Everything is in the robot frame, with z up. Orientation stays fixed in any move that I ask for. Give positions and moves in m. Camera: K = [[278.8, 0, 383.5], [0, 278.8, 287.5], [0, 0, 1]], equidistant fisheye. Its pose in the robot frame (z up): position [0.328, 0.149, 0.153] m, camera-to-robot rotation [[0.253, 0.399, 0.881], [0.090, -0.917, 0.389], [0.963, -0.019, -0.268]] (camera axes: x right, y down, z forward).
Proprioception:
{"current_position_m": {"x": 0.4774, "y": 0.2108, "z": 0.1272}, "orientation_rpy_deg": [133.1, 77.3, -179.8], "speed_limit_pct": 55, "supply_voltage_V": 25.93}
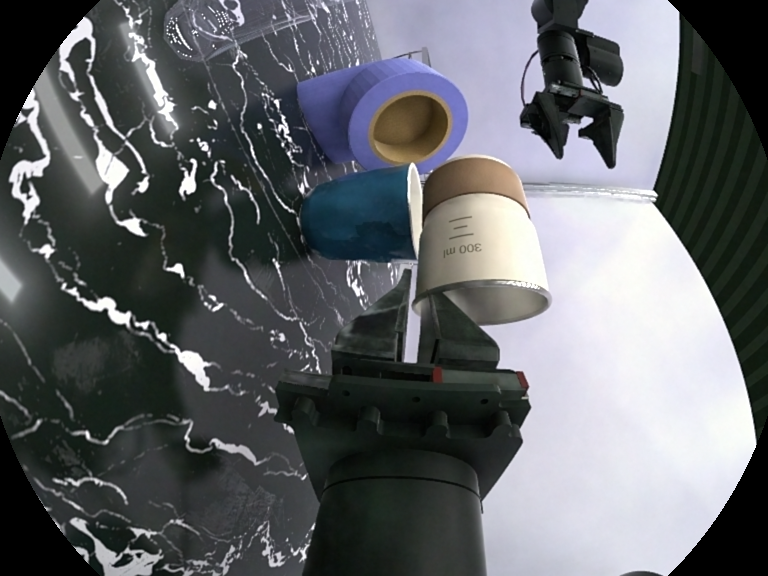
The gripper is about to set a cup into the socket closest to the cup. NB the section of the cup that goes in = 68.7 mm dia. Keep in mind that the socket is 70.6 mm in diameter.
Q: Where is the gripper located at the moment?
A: {"x": 0.4774, "y": 0.2108, "z": 0.1272}
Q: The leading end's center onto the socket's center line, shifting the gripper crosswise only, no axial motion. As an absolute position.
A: {"x": 0.4788, "y": 0.2069, "z": 0.1179}
